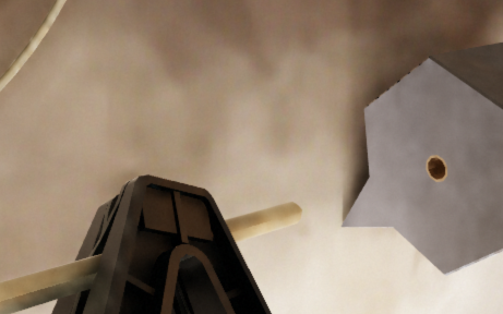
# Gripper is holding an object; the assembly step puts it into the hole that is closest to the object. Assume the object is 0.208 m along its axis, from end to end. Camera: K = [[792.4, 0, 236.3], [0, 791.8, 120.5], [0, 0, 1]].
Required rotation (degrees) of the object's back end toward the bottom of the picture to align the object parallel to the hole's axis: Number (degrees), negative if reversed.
0

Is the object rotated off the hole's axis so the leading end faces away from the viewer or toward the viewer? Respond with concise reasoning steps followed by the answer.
If it were straight, the object would be seen about 53° from end-on
It's seen about 38° from end-on
Its back end leans 53 - 38 = 15° toward the viewer, so its leading end points away from the viewer
=> away

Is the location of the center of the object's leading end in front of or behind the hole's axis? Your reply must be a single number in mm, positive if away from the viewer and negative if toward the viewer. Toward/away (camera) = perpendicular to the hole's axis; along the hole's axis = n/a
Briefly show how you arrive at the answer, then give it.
Leading end at (302, 209), hole at (436, 168)
Gap along the axis ≈ 39.4 mm
Pushed straight in, it lands at (451, 164)
Its miss has a component of 15.1 px toward the viewer
Scale that way ≈ 3.71 px/mm
Offset = 15.1 / 3.71 = 4.1 mm
=> -4.1
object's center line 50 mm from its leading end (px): (68, 278)
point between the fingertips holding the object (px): (165, 208)
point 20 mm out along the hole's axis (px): (367, 189)
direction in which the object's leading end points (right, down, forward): [0.65, -0.09, 0.75]
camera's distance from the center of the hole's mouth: 16.9 cm
